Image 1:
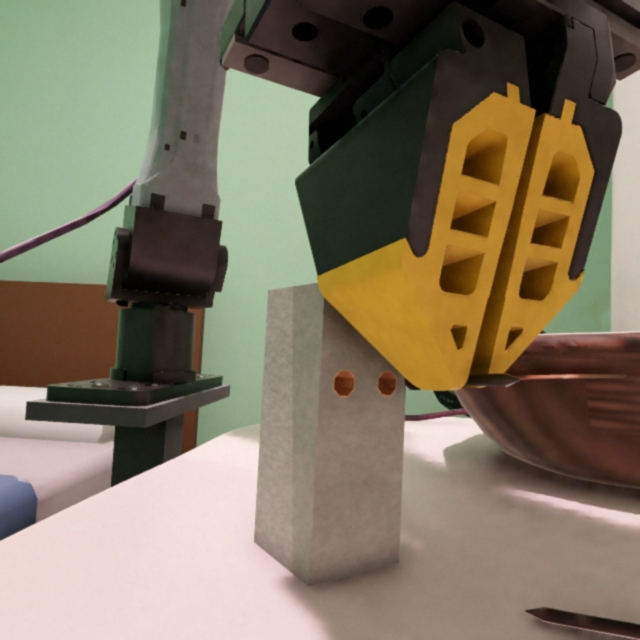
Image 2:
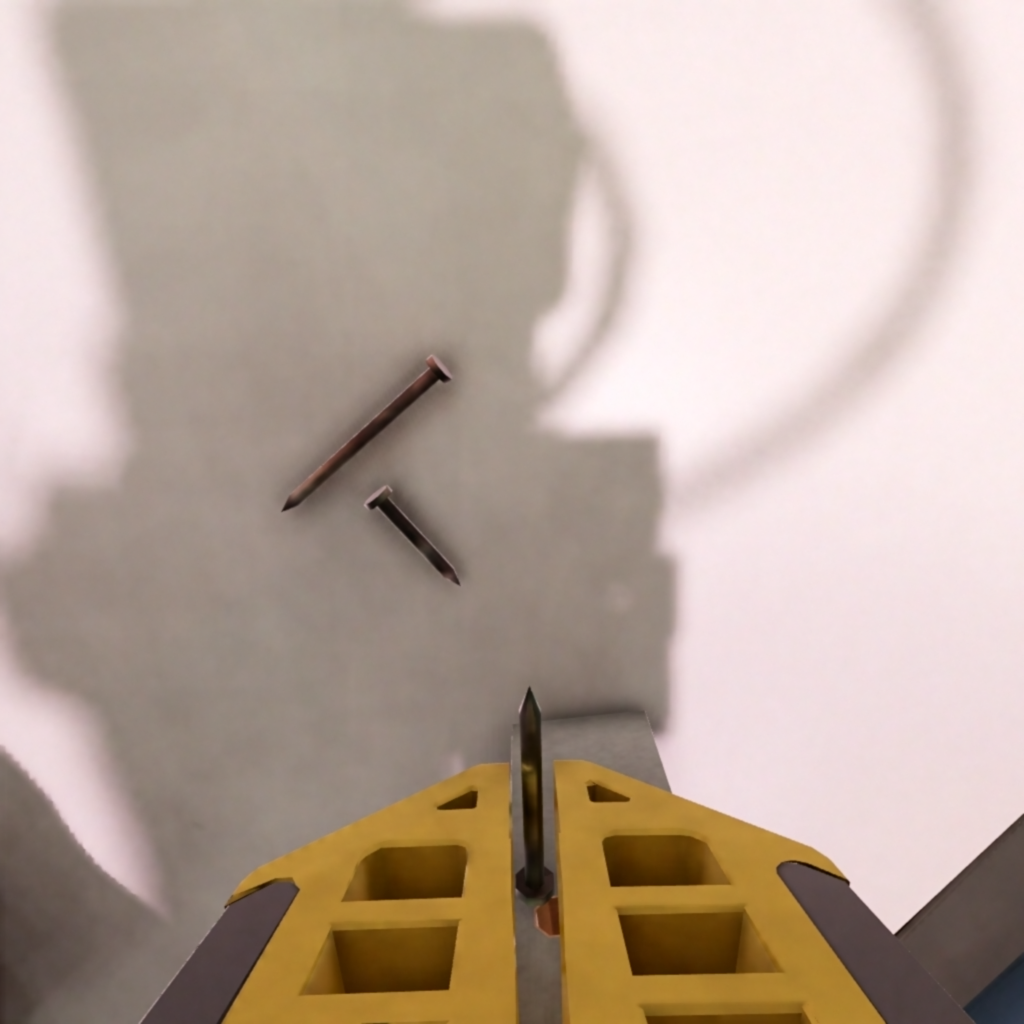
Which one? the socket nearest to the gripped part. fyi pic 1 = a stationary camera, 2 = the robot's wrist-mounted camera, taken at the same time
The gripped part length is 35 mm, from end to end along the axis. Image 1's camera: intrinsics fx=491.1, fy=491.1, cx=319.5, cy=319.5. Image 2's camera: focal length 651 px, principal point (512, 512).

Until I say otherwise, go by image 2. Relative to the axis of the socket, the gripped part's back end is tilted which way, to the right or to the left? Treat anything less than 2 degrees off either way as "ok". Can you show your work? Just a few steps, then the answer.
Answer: Leading end at (534, 888)
30 mm back along its center line: (530, 717)
If it were straight, that would be at (508, 708)
The difference has a component of 19.7 px to the right
At about 7.67 px/mm, that's 19.7 / 7.67 = 2.6 mm
Its back end leans asin(2.6 / 30) = 5° that way, so its leading end points to the left
=> right
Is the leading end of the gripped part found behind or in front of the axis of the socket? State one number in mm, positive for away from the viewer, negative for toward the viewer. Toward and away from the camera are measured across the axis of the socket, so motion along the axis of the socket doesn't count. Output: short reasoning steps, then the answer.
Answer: Image 2: leading end at (534, 888), socket at (557, 915)
Image 1: leading end at (412, 379), socket at (387, 383)
Let g be the gap along the axis, d the offset away from image 2's camera, and s the offset to the right in image 2
s ≈ -2.7 mm
In image 2 it looks 3.7 mm out along the axis: 0.67 g + 0.74 d + 0.01 s = 3.7
In image 1 it looks -2.0 mm across the axis (down is positive): 0.99 d + 0.17 s = -2.0
Solving: g = 7.3 mm, d = -1.6 mm
=> -1.6
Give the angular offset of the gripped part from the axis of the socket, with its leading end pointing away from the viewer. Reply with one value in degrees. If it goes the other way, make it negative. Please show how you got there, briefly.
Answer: Leading end at (534, 888)
30 mm back along its center line: (530, 717)
If it were straight, that would be at (508, 708)
The difference has a component of 11.1 px toward the viewer
At about 4.37 px/mm, that's 11.1 / 4.37 = 2.5 mm
Its back end leans asin(2.5 / 30) = 5° that way, so its leading end points away from the viewer
=> 5
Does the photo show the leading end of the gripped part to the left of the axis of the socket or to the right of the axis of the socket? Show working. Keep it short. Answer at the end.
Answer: Leading end at (534, 888), socket at (557, 915)
Gap along the axis ≈ 7.3 mm
Pushed straight in, it lands at (540, 927)
Its miss has a component of 18.4 px to the left
Scale that way ≈ 6.71 px/mm
Offset = 18.4 / 6.71 = 2.7 mm
=> left
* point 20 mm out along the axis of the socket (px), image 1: (441, 390)
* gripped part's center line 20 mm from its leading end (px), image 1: (467, 379)
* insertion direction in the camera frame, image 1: [-0.55, 0.02, 0.83]
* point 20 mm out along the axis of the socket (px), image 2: (542, 805)
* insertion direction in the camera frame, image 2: [0.12, 0.95, 0.27]
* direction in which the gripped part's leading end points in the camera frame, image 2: [0.03, 0.94, 0.35]
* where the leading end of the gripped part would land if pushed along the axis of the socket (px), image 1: (394, 377)
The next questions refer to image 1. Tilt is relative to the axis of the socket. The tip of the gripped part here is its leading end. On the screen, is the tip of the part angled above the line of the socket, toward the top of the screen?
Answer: No
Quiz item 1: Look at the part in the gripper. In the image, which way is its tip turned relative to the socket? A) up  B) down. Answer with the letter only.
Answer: B
